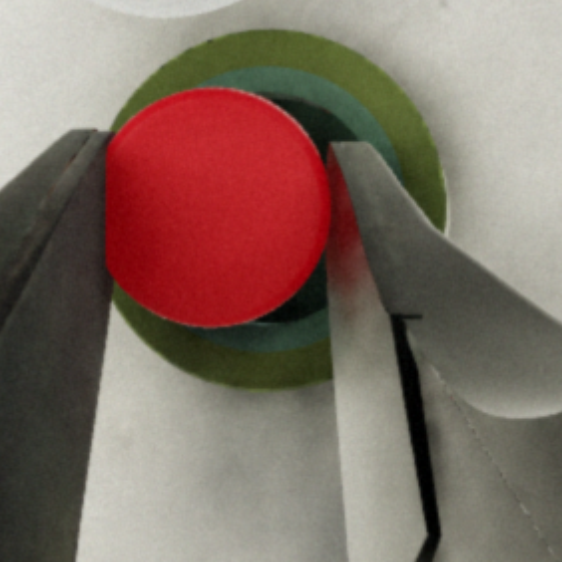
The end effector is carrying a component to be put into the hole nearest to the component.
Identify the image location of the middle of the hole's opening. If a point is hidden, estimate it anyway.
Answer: (262, 207)
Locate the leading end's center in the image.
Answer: (215, 201)
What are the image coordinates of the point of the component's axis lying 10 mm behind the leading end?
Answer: (211, 208)
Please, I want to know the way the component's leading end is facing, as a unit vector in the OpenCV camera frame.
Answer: [-0.03, -0.04, 1.00]
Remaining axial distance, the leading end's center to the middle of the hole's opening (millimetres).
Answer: Unclear from nearly end-on: roughly 1 to 18 mm. A look from the side would settle it.
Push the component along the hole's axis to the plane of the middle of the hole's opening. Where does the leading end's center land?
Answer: (234, 206)
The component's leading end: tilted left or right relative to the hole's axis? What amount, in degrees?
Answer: 10 deg left
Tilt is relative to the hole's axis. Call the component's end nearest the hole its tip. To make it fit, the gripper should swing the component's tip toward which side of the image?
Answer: Right
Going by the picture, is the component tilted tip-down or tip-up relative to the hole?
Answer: tip-up
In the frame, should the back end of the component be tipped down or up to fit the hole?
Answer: up
